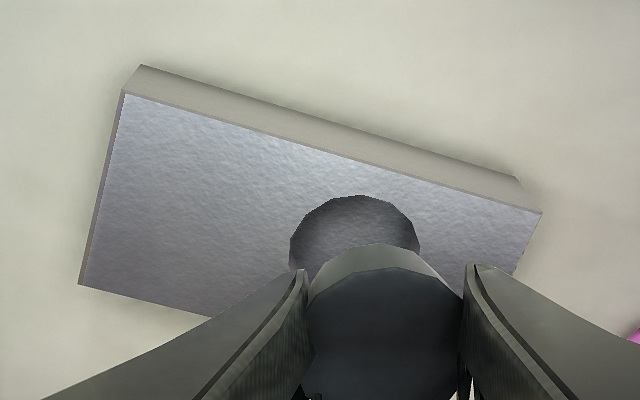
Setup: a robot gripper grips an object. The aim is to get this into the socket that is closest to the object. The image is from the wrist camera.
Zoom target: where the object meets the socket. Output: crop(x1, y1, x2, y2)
crop(140, 40, 500, 400)
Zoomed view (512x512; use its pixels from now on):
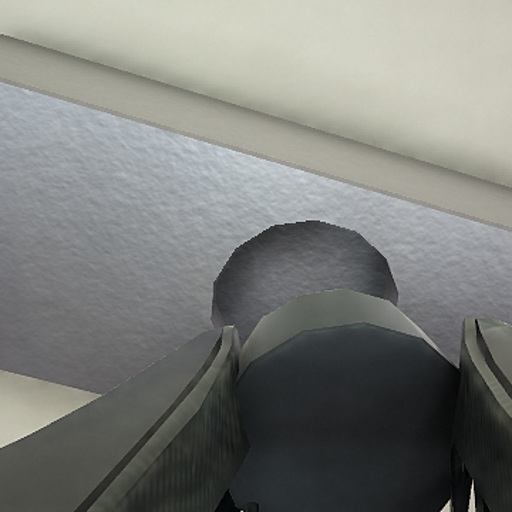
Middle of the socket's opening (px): (304, 306)
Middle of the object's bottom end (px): (332, 372)
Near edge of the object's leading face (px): (315, 284)
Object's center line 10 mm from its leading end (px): (345, 431)
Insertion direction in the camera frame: [-0.04, -0.40, 0.92]
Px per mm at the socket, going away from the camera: 7.6
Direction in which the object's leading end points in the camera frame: [-0.04, -0.38, 0.92]
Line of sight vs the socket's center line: 28°
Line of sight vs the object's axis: 31°
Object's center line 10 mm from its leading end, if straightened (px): (344, 433)
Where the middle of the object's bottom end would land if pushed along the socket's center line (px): (310, 270)
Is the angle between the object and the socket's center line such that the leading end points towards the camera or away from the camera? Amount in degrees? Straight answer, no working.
Away, 1°
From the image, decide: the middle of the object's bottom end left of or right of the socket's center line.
Right
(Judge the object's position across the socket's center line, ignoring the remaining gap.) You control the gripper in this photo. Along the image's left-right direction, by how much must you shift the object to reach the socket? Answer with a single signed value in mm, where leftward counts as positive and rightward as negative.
+2 mm
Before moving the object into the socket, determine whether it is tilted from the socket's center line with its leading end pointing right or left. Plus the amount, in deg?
0°
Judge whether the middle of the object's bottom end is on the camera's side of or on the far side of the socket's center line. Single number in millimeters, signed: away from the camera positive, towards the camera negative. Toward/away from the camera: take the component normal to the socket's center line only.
-5
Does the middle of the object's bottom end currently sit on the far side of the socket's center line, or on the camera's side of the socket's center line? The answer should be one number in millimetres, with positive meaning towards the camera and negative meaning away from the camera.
5
